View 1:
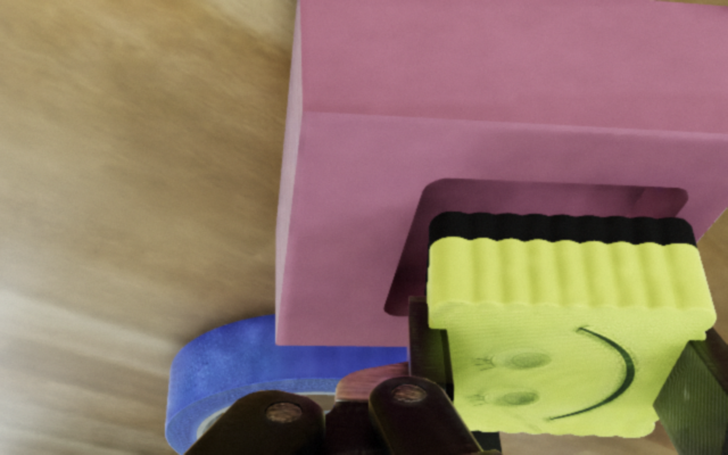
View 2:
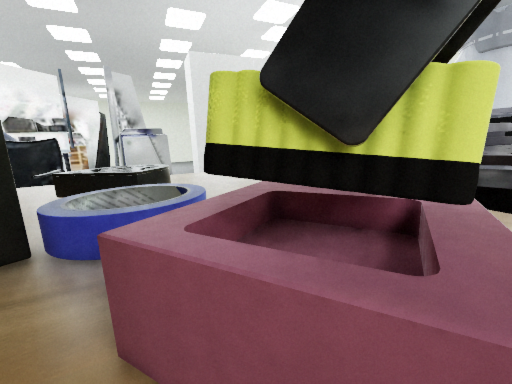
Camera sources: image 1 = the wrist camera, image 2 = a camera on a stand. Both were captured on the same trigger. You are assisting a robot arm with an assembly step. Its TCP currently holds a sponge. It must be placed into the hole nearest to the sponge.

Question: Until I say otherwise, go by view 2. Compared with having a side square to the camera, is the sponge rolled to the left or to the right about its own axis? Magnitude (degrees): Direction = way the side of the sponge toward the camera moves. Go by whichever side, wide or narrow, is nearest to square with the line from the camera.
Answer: left, 4.9°

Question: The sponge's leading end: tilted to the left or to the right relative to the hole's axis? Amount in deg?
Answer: left, 6.5°

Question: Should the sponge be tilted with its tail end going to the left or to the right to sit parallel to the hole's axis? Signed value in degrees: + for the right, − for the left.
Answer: -6.5

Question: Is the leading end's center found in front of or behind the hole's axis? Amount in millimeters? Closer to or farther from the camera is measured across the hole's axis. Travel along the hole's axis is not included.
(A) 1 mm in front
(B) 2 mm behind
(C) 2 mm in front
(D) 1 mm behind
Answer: C

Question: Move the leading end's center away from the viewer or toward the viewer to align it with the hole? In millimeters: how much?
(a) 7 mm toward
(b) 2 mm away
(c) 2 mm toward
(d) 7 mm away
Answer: b

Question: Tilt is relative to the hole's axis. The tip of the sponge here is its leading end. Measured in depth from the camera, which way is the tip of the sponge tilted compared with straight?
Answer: Toward the camera

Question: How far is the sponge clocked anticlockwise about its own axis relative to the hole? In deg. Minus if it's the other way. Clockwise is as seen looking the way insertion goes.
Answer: 9.0

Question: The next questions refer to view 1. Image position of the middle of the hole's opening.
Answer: [523, 258]

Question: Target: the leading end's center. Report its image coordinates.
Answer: [542, 290]

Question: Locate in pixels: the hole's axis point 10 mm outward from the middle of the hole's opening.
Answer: [530, 297]

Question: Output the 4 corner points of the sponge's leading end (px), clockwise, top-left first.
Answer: [429, 208], [697, 215], [633, 355], [420, 348]

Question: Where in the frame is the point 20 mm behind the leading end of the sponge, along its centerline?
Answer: [551, 372]

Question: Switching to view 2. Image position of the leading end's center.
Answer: [325, 180]

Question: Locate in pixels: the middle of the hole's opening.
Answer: [314, 212]

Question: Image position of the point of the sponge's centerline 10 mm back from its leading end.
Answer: [330, 144]

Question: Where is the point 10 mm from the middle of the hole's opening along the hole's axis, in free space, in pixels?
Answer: [314, 179]

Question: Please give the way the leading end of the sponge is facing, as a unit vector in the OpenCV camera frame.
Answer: [-0.09, 0.99, 0.13]

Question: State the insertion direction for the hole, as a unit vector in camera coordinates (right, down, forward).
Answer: [0.04, 0.98, 0.20]

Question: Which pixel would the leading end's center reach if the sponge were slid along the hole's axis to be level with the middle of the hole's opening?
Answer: [324, 215]

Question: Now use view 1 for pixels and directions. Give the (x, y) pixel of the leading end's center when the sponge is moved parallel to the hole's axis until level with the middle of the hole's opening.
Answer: [534, 250]

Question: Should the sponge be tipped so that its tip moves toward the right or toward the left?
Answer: Its tip should move toward the left.

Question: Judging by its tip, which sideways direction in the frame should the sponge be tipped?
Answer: Left
